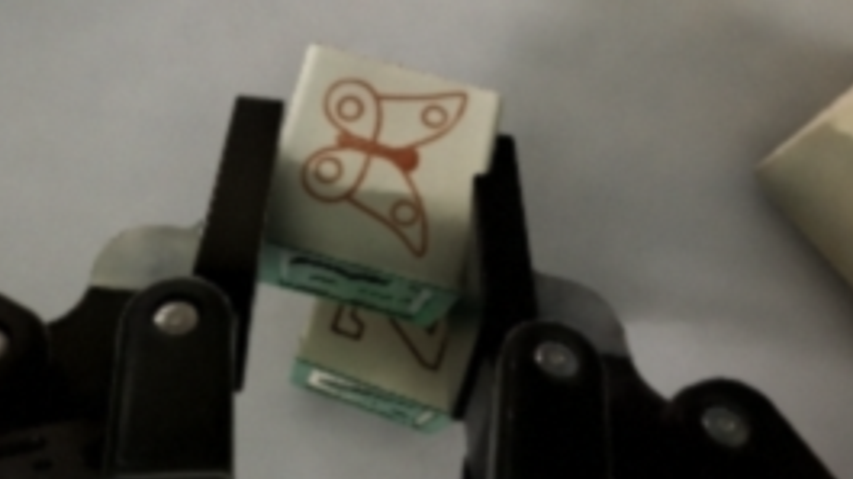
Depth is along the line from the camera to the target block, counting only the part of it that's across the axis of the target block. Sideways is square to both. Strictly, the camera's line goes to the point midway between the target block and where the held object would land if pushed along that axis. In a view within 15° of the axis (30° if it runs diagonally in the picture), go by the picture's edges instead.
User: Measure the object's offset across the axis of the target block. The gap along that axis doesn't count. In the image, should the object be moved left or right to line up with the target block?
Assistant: Right
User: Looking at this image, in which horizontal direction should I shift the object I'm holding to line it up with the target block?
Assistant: To the right.
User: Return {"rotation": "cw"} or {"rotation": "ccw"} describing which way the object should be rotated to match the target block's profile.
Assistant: {"rotation": "cw"}
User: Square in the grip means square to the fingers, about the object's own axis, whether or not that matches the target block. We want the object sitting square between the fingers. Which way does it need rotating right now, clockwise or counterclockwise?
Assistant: It needs rotating counterclockwise, by 8°.
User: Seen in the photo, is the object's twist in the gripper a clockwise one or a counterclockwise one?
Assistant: It's a clockwise twist.
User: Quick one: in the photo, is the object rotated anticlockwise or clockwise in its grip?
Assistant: It's rotated clockwise in its grip.
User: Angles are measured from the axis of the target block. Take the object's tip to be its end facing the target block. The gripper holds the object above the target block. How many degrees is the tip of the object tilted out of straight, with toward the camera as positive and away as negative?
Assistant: -2°
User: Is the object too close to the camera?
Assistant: No.
